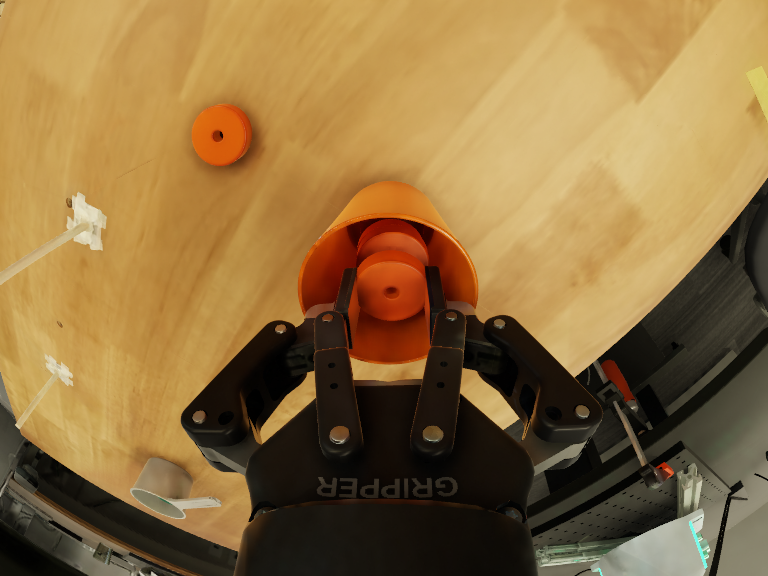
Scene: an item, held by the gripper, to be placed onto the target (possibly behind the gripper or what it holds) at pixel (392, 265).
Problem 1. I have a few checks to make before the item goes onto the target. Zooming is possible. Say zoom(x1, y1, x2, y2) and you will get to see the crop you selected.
zoom(320, 190, 480, 350)
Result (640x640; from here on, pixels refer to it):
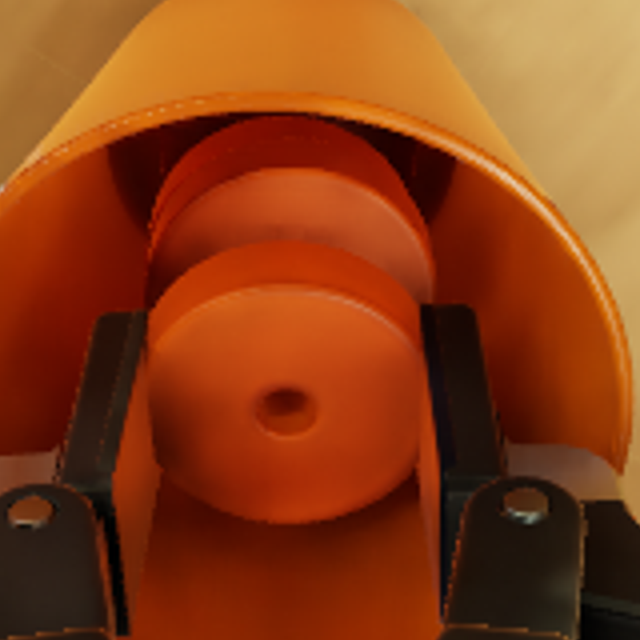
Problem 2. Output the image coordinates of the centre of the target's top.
(290, 303)
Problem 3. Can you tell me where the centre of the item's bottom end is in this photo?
(287, 362)
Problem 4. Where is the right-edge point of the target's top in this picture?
(439, 305)
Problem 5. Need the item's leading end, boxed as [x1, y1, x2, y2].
[141, 237, 433, 473]
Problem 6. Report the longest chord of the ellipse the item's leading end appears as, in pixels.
292 px
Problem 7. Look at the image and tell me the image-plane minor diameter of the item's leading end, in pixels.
234 px
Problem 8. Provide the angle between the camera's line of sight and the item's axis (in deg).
37°
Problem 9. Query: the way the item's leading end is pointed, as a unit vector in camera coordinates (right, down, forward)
[0.02, -0.62, 0.78]
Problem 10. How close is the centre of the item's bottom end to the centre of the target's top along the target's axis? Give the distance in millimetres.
3.3 mm
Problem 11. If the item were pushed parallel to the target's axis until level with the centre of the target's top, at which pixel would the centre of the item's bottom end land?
(287, 349)
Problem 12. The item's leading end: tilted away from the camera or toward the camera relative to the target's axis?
toward
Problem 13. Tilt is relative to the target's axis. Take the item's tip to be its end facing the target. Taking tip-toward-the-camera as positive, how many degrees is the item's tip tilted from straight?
6 degrees
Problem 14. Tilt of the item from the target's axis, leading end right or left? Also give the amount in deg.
left, 1°
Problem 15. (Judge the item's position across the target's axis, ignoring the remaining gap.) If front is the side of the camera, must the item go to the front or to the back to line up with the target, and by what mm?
To the front, 6.7 mm.
